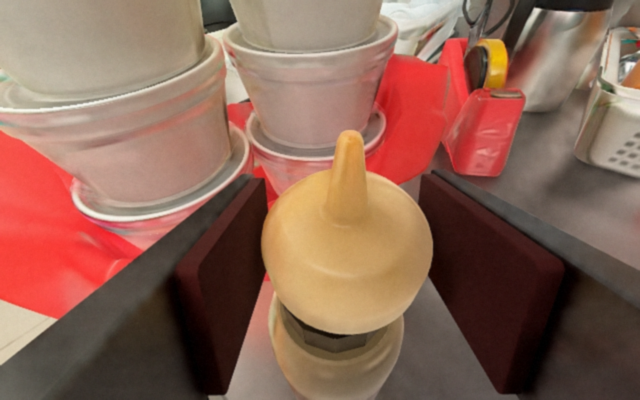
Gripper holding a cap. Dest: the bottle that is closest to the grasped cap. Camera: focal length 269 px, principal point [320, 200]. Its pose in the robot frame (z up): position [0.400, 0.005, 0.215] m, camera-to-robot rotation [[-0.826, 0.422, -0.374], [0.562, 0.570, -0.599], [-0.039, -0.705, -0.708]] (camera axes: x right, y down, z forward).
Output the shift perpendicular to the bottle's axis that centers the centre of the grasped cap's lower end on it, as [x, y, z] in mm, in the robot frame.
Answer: [1.6, -1.8, 0.0]

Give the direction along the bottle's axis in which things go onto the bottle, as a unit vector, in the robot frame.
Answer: [0.00, 0.00, -1.00]

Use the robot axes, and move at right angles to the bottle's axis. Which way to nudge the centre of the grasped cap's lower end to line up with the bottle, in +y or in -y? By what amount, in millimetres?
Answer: -y, 1.8 mm

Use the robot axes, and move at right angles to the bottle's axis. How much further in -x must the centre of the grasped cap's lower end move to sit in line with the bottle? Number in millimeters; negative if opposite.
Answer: -1.6

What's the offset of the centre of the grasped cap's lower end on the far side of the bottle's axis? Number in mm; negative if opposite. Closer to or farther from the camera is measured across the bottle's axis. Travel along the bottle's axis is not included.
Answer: -0.4

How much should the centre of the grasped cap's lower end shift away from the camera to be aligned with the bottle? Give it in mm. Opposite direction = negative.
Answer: 0.4

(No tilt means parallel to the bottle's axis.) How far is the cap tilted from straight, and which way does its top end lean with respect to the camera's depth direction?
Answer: 4 degrees, top end toward the camera
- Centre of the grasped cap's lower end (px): [343, 255]
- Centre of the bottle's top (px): [335, 278]
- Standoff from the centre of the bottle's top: 14.0 mm
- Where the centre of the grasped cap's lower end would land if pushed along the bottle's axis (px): [342, 279]
